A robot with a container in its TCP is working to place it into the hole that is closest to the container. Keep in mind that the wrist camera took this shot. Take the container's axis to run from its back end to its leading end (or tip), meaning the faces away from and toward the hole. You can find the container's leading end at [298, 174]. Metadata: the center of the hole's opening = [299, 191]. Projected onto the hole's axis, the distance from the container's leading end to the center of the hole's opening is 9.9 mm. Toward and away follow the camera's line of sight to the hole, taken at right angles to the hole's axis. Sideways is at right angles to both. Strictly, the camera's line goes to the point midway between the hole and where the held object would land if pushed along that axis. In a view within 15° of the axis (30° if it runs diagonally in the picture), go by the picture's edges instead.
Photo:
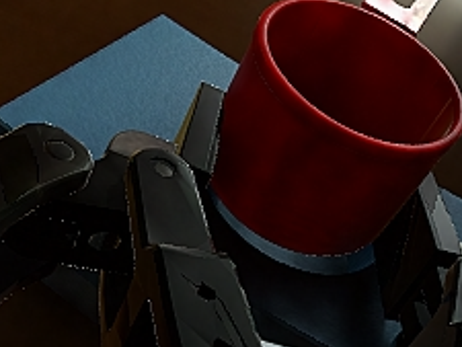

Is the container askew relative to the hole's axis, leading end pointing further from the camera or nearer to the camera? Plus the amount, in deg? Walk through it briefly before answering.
Leading end at [298, 174]
30 mm back along its center line: [353, 87]
If it were straight, that would be at [359, 83]
The difference has a component of 5.9 px nearer to the camera
At about 2.02 px/mm, that's 5.9 / 2.02 = 2.9 mm
Its back end leans asin(2.9 / 30) = 6° that way, so its leading end points further from the camera
=> 6 deg further
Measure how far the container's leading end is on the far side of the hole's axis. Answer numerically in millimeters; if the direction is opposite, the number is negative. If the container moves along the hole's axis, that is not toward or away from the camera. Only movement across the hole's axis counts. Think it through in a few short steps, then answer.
Leading end at [298, 174], hole at [299, 191]
Gap along the axis ≈ 9.9 mm
Pushed straight in, it lands at [280, 200]
Its miss has a component of 17.9 px nearer to the camera
Scale that way ≈ 2.37 px/mm
Offset = 17.9 / 2.37 = 7.6 mm
=> -7.6
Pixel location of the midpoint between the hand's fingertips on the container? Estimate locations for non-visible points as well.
[304, 152]
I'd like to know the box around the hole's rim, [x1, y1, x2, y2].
[202, 121, 388, 274]
